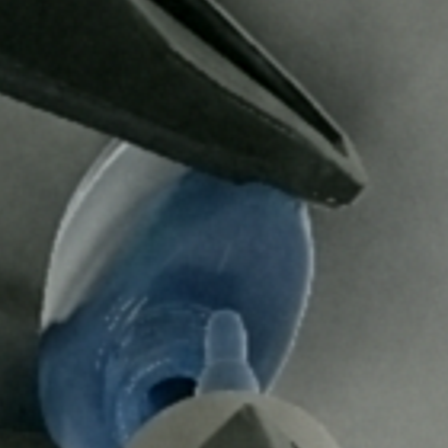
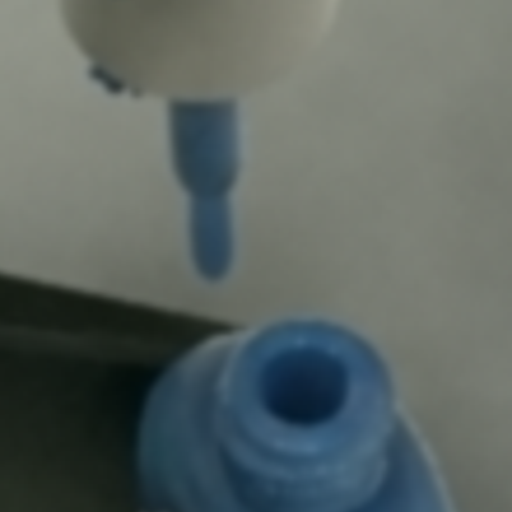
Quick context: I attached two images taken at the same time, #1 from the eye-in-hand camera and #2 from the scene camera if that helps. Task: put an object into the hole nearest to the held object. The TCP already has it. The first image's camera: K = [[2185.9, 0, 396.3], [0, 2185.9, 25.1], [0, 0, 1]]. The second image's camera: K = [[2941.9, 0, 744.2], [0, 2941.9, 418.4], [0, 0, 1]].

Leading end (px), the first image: (224, 318)
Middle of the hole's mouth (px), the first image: (178, 412)
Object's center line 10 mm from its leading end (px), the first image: (226, 365)
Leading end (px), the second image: (213, 274)
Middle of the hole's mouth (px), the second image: (304, 384)
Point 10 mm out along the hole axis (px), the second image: (305, 313)
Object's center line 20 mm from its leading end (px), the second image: (204, 118)
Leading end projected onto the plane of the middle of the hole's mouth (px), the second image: (213, 290)
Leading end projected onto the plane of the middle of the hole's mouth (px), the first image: (224, 309)

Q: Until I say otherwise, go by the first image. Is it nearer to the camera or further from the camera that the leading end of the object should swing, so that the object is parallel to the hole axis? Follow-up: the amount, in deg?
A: 0°

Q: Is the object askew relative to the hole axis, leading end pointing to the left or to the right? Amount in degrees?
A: 1° right

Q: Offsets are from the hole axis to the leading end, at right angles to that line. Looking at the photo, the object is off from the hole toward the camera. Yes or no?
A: Yes

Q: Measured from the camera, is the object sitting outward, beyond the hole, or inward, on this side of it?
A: Inward

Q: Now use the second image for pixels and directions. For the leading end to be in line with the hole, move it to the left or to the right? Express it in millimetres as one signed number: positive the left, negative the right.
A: -6.2

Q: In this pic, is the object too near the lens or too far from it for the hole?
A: Too far
